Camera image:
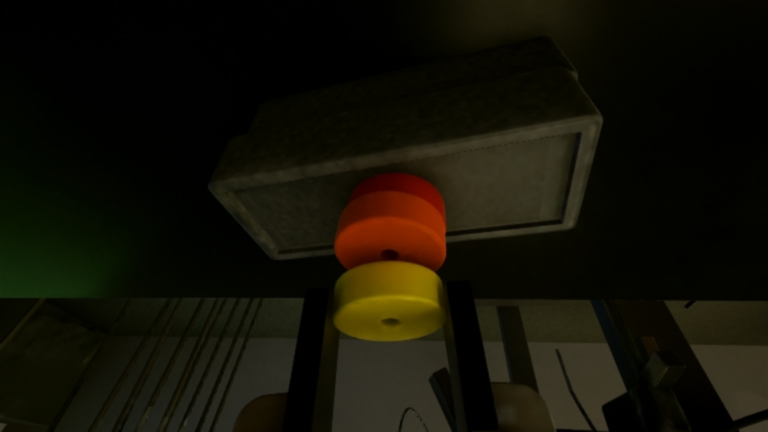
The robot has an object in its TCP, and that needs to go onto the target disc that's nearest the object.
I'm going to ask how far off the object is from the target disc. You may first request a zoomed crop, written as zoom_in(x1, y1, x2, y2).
zoom_in(250, 140, 490, 380)
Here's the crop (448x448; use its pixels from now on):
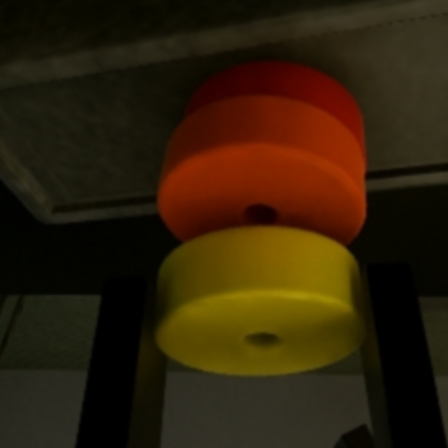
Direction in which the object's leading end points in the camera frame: [-0.02, -0.77, 0.64]

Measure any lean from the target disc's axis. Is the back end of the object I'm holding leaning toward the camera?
No.

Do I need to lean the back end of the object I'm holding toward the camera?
Yes.
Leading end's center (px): (258, 275)

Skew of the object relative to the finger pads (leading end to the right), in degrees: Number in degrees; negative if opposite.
0
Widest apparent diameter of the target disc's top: 210 px
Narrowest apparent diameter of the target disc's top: 122 px

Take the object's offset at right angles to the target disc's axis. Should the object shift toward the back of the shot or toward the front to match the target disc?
Toward the front

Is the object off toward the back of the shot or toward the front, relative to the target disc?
Toward the back
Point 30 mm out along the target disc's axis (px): (248, 411)
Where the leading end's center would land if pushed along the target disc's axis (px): (260, 254)
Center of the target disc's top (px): (260, 217)
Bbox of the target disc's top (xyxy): [156, 148, 366, 271]

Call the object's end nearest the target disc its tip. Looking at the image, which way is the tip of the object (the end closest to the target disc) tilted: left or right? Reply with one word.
left

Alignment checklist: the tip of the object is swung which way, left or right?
left
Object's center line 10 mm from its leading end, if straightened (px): (255, 331)
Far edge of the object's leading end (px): (255, 316)
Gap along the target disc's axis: 4 mm
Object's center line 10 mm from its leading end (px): (260, 332)
